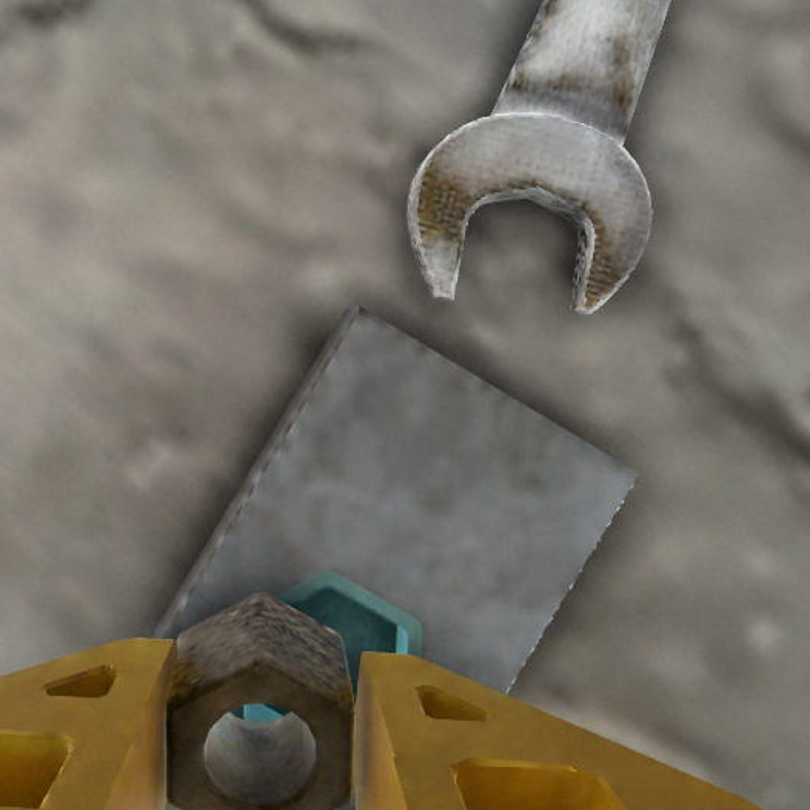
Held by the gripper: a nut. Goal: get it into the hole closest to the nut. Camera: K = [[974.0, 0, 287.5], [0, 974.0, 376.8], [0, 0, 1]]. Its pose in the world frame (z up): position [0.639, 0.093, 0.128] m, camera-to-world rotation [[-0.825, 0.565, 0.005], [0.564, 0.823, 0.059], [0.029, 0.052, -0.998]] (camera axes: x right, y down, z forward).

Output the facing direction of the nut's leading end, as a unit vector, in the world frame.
[-0.08, -0.13, -0.99]

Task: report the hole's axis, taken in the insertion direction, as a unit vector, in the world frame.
[0.00, 0.00, -1.00]

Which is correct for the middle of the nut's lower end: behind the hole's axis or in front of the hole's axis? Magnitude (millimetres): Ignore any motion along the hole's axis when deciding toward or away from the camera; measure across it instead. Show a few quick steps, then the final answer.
Leading end at [259, 679], hole at [325, 676]
Gap along the axis ≈ 7.0 mm
Pushed straight in, it lands at [259, 656]
Its miss has a component of 26.3 px toward the viewer
Scale that way ≈ 8.73 px/mm
Offset = 26.3 / 8.73 = 3.0 mm
Answer: 3.0 mm in front

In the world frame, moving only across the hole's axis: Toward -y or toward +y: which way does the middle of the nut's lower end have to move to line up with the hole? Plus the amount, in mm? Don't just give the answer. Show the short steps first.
Move to the right ≈ 7.2 mm, along [-0.88, 0.48, 0.00]
Move away from the viewer ≈ 3.0 mm, along [0.48, 0.88, 0.00]
y: 7.2 × 0.48 + 3.0 × 0.88 = 6.1 mm
Answer: 6.1 mm +y

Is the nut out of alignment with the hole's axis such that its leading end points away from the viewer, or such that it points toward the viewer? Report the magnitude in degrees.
8° toward

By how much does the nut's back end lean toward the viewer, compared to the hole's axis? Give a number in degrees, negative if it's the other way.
-8

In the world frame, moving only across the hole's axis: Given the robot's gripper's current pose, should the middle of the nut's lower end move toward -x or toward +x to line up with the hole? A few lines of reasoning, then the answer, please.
Move to the right ≈ 7.2 mm, along [-0.88, 0.48, 0.00]
Move away from the viewer ≈ 3.0 mm, along [0.48, 0.88, 0.00]
x: 7.2 × -0.88 + 3.0 × 0.48 = -4.9 mm
Answer: -x

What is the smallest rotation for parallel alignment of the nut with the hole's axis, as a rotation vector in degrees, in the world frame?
[7, -5, 0]

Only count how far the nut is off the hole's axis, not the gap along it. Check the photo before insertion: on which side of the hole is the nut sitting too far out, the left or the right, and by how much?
The left, 7.2 mm

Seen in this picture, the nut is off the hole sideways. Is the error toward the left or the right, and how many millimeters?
Toward the left, 7.2 mm
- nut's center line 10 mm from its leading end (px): [260, 732]
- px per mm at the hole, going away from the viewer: 8.7
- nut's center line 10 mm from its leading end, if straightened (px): [259, 717]
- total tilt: 9°
